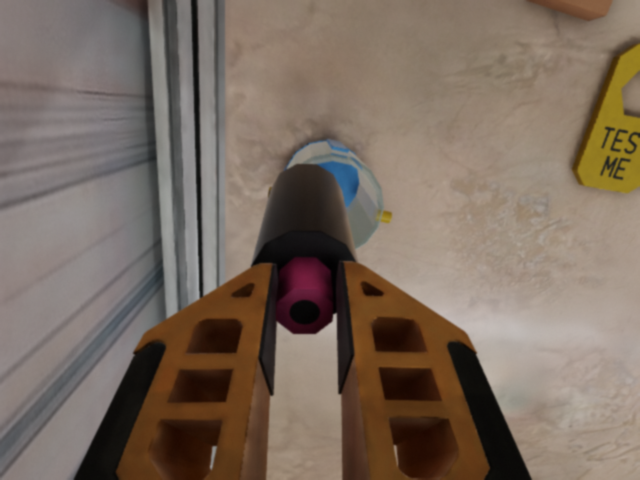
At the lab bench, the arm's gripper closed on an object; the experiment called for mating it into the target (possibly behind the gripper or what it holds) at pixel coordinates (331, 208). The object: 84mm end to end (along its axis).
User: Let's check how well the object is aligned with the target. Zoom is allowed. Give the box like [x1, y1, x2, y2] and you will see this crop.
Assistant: [80, 70, 410, 400]
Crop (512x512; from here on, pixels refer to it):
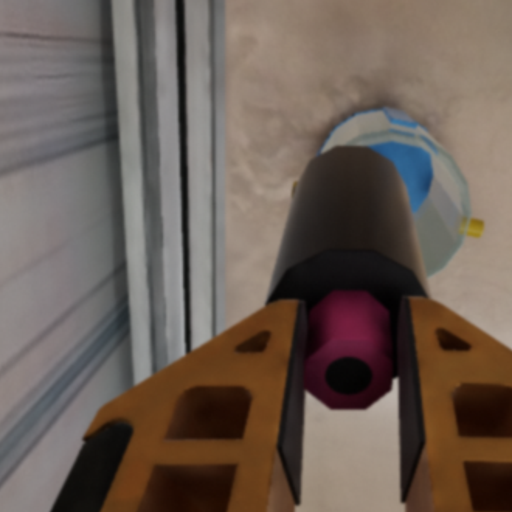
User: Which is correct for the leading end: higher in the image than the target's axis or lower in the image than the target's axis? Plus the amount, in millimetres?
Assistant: higher, 7.5 mm
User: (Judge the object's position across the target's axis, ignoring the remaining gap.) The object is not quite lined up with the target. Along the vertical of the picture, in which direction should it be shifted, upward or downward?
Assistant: Downward
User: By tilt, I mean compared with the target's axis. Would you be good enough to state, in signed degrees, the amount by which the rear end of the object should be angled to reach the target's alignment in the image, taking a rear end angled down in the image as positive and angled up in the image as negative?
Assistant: -8°
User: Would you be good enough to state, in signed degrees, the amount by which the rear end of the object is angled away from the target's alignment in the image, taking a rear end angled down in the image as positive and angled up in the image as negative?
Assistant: +8°
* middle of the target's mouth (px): [390, 215]
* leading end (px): [351, 198]
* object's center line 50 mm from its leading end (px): [349, 280]
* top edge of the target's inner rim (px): [390, 141]
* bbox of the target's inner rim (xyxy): [316, 142, 461, 283]
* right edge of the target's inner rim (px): [463, 214]
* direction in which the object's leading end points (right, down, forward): [-0.03, -0.45, 0.89]
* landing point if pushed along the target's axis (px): [351, 192]
